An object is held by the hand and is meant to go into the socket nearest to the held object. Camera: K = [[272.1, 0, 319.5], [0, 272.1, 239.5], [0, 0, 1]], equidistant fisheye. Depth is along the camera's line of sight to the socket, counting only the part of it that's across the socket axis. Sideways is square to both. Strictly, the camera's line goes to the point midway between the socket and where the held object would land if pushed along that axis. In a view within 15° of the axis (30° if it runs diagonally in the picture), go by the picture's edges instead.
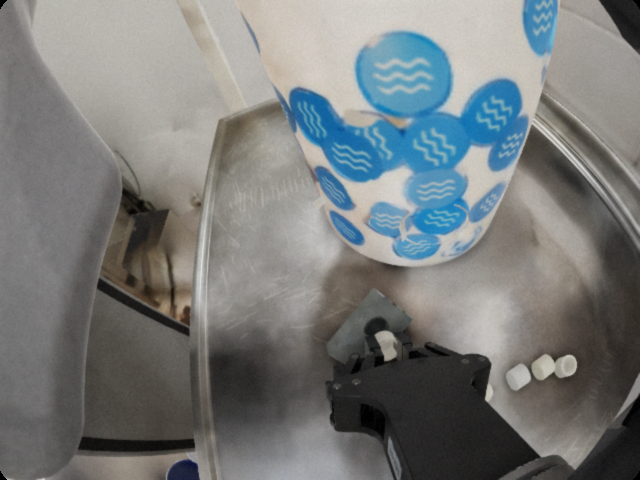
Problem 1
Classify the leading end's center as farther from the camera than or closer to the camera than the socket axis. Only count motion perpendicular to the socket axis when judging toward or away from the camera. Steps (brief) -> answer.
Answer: Leading end at (382, 341), socket at (376, 329)
Gap along the axis ≈ 0.6 mm
Pushed straight in, it lands at (382, 340)
Its miss has a component of 13.0 px farther from the camera
Scale that way ≈ 1.13 px/mm
Offset = 13.0 / 1.13 = 11.5 mm
Final answer: Farther
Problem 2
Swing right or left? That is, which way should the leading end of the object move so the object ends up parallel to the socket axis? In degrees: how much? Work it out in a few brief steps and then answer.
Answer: Leading end at (382, 341)
10 mm back along its center line: (385, 347)
If it were straight, that would be at (386, 347)
The difference has a component of 0.8 px left
At about 1.4 px/mm, that's 0.8 / 1.4 = 0.6 mm
Its back end leans asin(0.6 / 10) = 3° that way, so its leading end points right
Final answer: 3° left
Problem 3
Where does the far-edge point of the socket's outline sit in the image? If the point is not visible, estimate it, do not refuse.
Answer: (382, 338)
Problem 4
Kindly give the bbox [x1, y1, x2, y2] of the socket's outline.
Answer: [363, 317, 388, 340]
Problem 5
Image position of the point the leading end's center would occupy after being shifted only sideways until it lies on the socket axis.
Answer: (376, 329)
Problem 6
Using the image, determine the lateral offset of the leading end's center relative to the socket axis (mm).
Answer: 11.6
